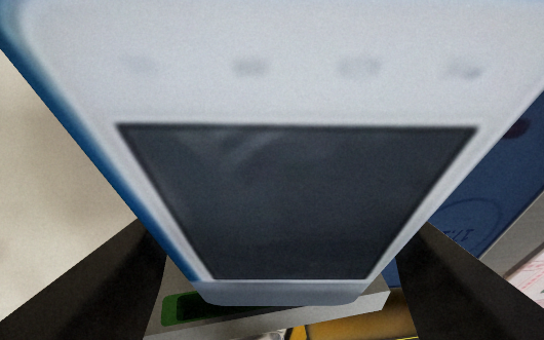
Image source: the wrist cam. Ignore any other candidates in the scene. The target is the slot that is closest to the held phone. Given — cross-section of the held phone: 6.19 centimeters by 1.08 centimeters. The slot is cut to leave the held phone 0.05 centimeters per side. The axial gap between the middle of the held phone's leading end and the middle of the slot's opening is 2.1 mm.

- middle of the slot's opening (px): (250, 295)
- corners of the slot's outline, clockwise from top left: (177, 296), (315, 272), (322, 295), (175, 322)
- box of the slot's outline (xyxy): [175, 272, 322, 322]
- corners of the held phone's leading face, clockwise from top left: (220, 282), (339, 282), (342, 306), (217, 306)
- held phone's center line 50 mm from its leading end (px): (282, 248)
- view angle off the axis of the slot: 30°
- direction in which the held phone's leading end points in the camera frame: [-0.02, 0.53, 0.85]
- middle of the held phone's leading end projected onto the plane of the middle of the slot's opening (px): (280, 296)
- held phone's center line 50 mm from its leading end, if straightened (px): (282, 212)

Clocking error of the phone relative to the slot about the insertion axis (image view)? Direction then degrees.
CW 11 deg

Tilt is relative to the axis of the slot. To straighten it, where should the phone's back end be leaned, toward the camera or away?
It should be leaned away from the camera.

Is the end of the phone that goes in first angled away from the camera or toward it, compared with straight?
away

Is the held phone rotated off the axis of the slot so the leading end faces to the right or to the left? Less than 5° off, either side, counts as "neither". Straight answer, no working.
neither

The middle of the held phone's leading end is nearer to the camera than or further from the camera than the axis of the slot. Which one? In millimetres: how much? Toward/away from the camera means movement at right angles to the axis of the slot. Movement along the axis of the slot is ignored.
nearer, 1.5 mm
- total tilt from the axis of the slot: 15°
